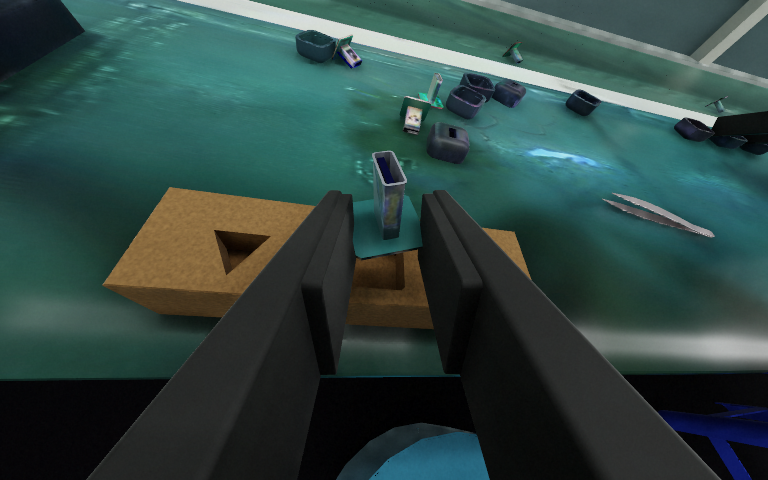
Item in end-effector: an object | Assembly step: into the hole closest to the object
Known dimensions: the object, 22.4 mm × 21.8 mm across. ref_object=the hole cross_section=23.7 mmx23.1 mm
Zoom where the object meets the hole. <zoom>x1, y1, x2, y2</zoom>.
<zoom>280, 170, 470, 360</zoom>
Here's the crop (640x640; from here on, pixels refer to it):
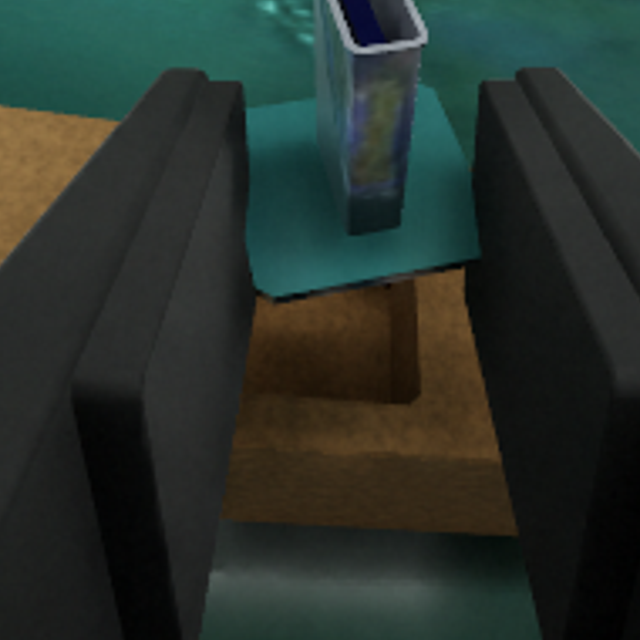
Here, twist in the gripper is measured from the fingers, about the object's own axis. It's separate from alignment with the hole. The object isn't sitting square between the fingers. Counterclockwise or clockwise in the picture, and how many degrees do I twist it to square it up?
Clockwise, 14°
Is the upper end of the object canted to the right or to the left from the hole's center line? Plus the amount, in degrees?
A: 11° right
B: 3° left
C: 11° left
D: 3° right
C
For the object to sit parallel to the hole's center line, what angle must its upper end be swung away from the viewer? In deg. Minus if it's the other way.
-2
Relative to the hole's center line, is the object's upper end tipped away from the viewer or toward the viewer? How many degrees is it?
2° away
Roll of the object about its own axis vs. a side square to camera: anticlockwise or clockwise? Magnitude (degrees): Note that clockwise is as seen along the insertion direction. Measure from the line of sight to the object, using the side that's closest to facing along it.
16° anticlockwise
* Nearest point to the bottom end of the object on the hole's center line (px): (359, 194)
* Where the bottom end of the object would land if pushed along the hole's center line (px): (316, 303)
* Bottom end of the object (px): (352, 195)
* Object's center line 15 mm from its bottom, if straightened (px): (389, 86)
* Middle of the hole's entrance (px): (321, 302)
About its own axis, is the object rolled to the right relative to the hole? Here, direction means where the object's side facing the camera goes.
Yes
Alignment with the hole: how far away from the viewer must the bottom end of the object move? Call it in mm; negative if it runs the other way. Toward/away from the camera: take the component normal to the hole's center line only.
0
